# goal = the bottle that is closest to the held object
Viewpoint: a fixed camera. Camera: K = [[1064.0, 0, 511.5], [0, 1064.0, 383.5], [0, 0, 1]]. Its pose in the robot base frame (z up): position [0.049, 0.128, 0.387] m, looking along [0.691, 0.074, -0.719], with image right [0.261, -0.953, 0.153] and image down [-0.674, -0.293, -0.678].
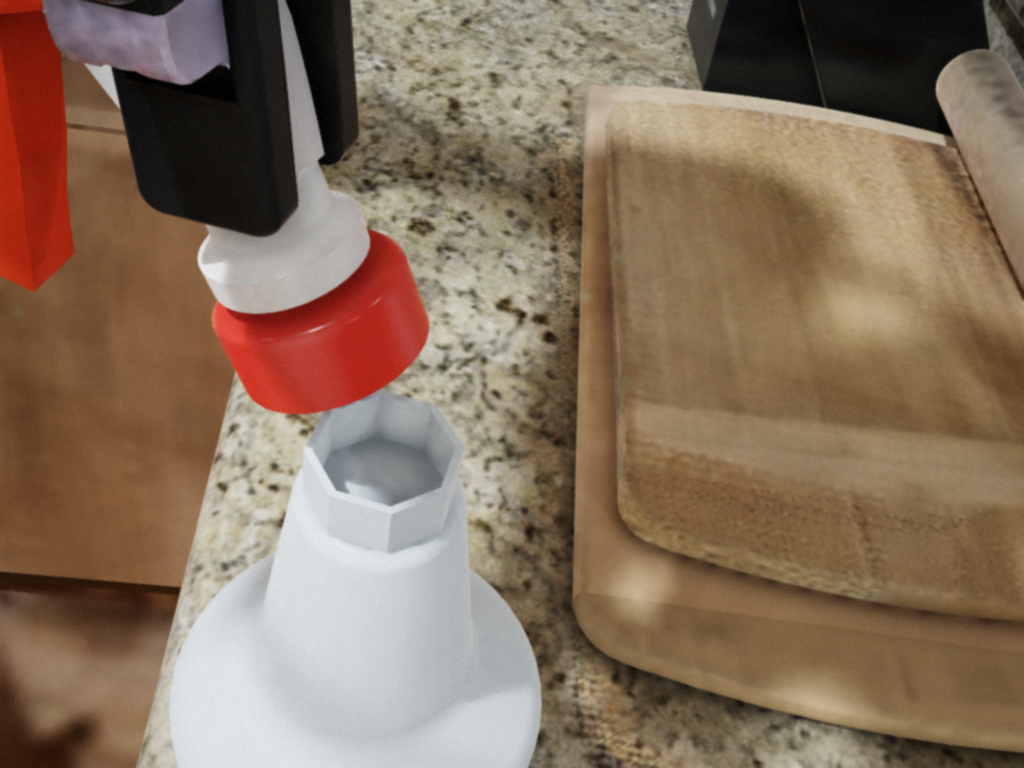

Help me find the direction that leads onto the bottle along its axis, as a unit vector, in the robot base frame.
[0.00, 0.00, -1.00]
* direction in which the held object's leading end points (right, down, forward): [0.24, 0.75, 0.61]
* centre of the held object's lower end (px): x=336, y=348
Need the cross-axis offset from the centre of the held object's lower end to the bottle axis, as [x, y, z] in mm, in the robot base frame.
[-7.3, -12.4, 0.0]
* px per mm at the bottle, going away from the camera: 4.5
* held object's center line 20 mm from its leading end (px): x=292, y=250
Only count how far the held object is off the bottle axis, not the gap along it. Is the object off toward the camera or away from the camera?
away from the camera
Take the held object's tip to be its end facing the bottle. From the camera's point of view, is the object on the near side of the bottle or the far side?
The far side.
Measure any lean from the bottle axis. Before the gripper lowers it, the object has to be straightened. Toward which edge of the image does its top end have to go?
Right
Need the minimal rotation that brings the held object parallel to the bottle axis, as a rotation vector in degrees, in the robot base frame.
[24, -1, 0]
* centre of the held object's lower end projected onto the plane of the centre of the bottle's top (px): x=333, y=398
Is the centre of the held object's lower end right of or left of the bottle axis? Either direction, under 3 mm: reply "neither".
left
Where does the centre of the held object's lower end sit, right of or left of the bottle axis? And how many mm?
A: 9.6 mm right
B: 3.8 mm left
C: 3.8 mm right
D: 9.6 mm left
D
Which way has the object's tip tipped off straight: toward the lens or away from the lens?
Toward the lens, by 9.1°.
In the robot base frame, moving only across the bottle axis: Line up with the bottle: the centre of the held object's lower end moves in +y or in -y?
-y
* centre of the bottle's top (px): x=385, y=448
